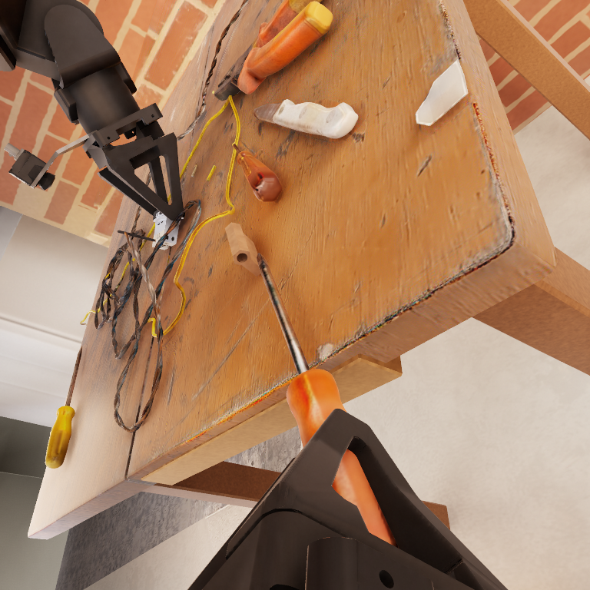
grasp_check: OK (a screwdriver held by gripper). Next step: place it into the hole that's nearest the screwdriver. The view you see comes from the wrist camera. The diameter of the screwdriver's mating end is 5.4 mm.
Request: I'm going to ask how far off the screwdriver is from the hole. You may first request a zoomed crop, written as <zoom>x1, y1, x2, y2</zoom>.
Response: <zoom>200, 200, 300, 300</zoom>
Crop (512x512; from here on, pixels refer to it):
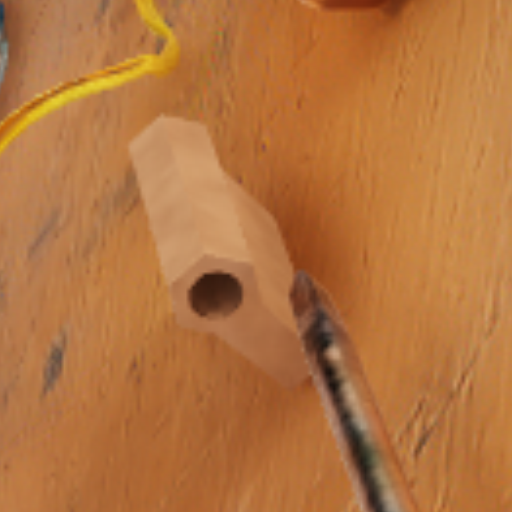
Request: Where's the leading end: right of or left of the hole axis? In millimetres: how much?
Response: Right, 10.0 mm
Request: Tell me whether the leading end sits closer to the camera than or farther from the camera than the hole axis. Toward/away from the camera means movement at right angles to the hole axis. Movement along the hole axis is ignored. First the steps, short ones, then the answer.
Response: Leading end at (300, 272), hole at (215, 295)
Gap along the axis ≈ 10.9 mm
Pushed straight in, it lands at (283, 226)
Its miss has a component of 44.0 px closer to the camera
Scale that way ≈ 7.4 px/mm
Offset = 44.0 / 7.4 = 5.9 mm
So: Closer
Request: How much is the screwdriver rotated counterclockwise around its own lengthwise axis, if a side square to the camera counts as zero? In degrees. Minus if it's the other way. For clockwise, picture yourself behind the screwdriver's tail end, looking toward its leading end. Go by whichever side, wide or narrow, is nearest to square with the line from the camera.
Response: 25
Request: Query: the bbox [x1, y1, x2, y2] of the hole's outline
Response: [188, 271, 243, 319]
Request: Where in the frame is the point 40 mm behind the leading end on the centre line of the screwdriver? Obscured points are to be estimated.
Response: (377, 473)
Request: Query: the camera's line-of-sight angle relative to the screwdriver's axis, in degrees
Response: 32°
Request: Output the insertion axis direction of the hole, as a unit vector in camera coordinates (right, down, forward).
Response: [-0.24, -0.56, 0.79]
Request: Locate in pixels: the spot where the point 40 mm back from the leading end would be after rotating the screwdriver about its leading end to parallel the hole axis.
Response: (372, 468)
